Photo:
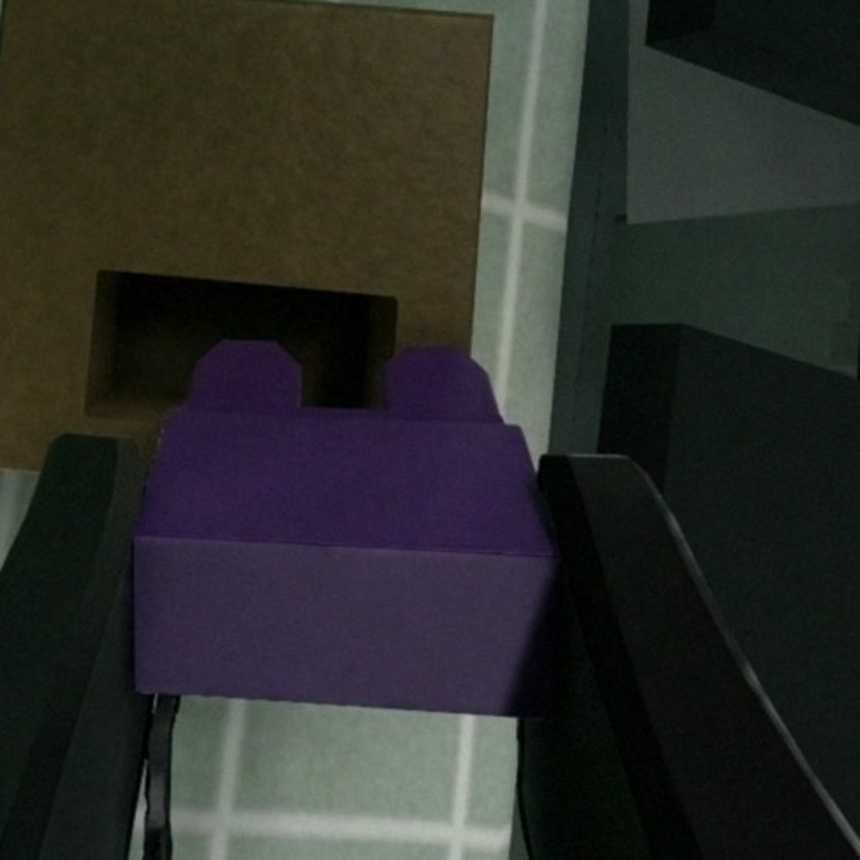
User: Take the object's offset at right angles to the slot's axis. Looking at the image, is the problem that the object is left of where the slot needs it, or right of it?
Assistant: It's right of it.
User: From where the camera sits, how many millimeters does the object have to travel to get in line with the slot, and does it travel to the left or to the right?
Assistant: 9.3 mm, to the left
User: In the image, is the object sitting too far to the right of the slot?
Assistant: Yes
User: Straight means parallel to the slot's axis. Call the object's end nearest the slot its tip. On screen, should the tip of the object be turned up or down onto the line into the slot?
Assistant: down
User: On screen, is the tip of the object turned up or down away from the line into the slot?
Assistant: up
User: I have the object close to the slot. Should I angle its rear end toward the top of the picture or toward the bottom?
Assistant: Top
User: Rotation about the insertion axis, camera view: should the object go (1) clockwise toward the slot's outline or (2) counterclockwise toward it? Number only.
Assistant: 1
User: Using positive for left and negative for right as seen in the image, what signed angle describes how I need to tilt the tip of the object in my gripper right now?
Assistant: 4°
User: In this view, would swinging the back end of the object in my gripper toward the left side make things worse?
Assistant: Yes
